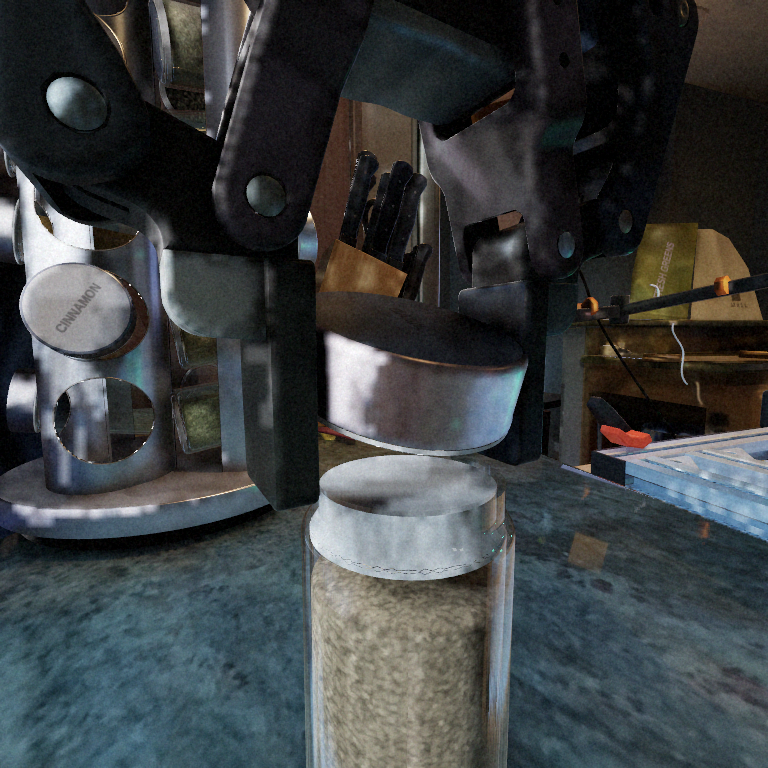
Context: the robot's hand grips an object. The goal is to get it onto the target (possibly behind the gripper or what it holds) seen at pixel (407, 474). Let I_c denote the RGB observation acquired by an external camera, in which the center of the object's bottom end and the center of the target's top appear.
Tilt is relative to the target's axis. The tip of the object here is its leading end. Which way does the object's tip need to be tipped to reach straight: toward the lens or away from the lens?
Toward the lens, by 16.0°.
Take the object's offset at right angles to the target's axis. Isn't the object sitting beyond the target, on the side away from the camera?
No
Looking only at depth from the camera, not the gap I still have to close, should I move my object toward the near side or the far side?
Toward the far side.
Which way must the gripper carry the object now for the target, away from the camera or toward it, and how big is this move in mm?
Away from the camera, 2 mm.
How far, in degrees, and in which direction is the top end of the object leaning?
12.6° to the right
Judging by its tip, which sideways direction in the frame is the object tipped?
Left
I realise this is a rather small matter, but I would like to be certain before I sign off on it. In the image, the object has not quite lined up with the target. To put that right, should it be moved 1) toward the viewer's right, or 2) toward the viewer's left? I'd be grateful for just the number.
1
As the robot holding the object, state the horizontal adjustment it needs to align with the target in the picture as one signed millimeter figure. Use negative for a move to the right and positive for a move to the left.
-2 mm
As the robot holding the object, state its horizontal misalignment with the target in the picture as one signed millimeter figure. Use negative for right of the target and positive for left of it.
+2 mm
